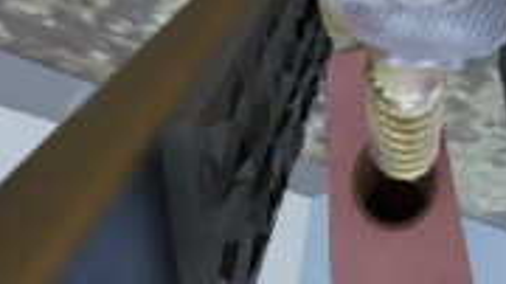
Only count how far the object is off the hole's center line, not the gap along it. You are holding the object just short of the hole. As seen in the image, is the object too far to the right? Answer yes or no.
Yes
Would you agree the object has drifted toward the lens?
Yes
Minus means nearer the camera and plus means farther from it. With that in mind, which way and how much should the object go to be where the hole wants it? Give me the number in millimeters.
+2 mm
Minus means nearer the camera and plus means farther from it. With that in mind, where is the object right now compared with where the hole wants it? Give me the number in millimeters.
-2 mm
